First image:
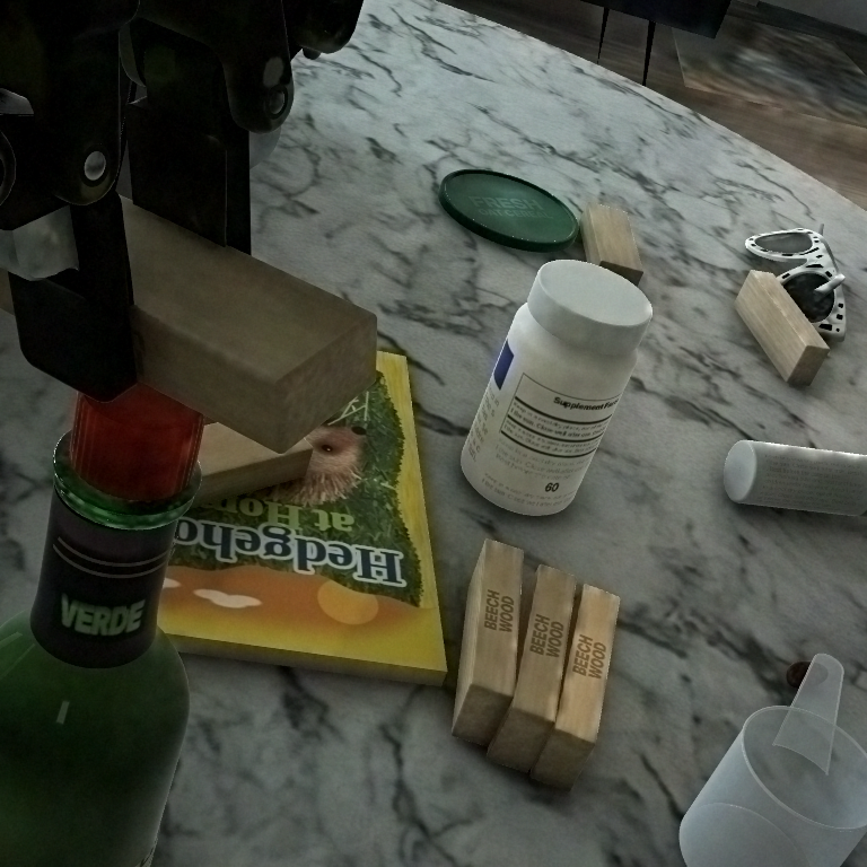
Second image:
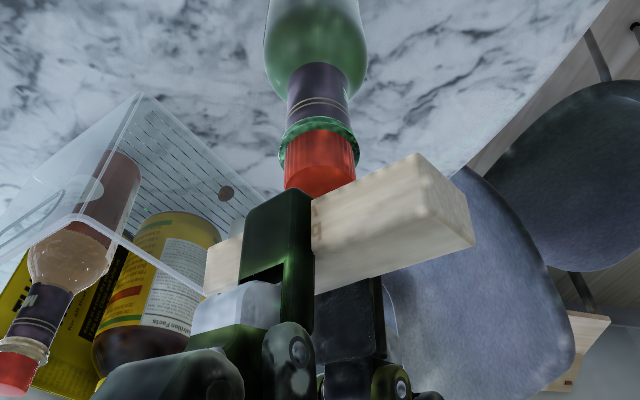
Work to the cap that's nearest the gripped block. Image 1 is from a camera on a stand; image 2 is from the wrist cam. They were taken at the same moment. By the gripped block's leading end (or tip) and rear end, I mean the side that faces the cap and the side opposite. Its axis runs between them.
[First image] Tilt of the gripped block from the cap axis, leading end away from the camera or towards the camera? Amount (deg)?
Away, 3.3 deg
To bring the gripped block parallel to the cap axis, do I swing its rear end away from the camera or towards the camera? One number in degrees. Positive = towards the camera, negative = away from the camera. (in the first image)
-3.3
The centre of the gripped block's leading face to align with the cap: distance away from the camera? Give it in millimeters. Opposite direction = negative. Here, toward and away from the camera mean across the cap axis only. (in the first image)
0.2
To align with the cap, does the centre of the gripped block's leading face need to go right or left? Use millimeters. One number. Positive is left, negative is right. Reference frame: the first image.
0.4
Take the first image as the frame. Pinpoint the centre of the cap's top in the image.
(144, 389)
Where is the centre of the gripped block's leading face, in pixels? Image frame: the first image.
(158, 336)
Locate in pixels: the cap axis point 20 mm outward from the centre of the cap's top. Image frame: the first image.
(163, 296)
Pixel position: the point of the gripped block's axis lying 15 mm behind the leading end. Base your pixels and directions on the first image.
(153, 263)
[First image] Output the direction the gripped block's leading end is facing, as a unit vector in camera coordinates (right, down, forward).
[-0.08, 0.77, 0.64]
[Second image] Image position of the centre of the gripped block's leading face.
(321, 221)
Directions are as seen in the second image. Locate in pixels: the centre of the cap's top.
(320, 193)
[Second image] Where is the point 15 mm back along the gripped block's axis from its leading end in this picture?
(323, 270)
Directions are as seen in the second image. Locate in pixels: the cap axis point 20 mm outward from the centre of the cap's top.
(321, 244)
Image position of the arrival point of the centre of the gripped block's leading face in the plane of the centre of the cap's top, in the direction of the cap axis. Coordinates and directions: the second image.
(321, 192)
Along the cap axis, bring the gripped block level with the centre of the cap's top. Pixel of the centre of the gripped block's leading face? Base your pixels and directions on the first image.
(146, 390)
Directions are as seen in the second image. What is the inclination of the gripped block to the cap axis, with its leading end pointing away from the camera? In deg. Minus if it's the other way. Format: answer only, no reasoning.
-12.8
